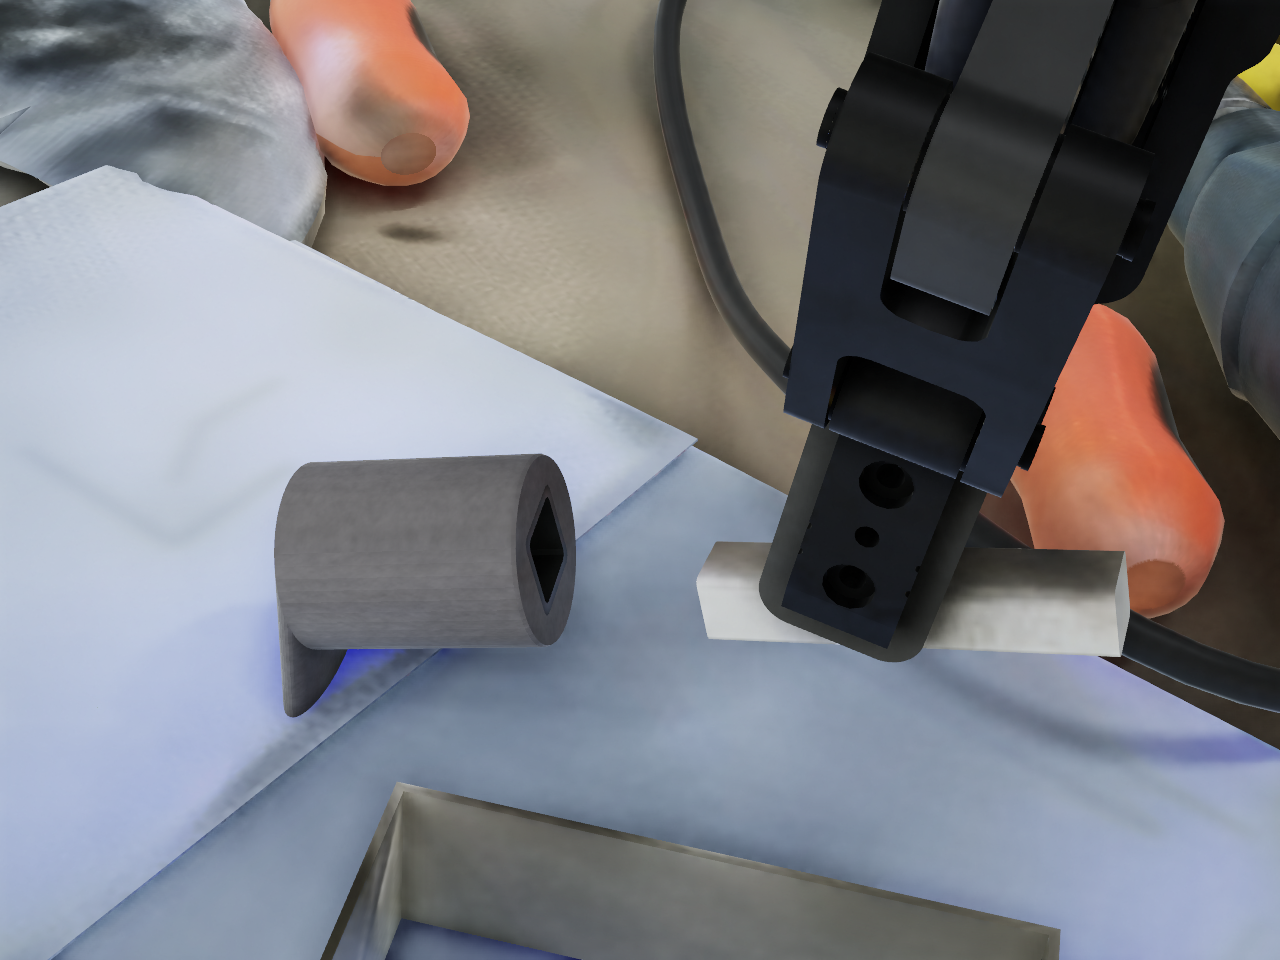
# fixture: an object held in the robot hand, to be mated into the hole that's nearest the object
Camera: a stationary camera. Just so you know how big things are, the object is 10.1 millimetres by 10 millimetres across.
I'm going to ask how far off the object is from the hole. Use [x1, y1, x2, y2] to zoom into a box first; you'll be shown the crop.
[450, 410, 850, 810]
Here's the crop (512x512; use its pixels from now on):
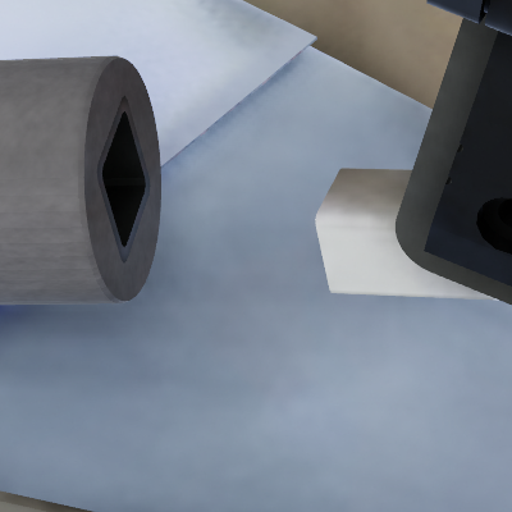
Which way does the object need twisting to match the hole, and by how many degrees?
Counterclockwise, 6°
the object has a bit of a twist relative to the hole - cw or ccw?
cw
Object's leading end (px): [336, 230]
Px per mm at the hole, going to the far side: 2.9
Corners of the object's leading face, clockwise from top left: [342, 164], [358, 241], [331, 296], [314, 218]
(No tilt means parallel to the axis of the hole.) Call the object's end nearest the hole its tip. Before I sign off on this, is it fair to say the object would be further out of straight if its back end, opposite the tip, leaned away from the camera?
No
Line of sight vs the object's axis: 70 degrees
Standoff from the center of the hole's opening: 25 mm
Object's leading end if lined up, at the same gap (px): [346, 173]
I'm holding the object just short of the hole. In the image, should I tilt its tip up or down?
Down
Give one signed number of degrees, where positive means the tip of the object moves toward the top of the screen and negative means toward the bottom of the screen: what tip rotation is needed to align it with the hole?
-3
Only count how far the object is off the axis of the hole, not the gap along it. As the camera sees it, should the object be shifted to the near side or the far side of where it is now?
the far side
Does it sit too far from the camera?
No.
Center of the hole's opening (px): [124, 179]
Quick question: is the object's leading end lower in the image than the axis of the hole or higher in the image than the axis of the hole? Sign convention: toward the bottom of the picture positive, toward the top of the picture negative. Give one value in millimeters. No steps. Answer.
6
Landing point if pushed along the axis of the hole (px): [110, 234]
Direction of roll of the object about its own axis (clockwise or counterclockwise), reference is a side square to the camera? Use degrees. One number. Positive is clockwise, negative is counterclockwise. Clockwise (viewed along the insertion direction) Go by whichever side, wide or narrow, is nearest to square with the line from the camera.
-36
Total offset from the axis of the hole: 8 mm
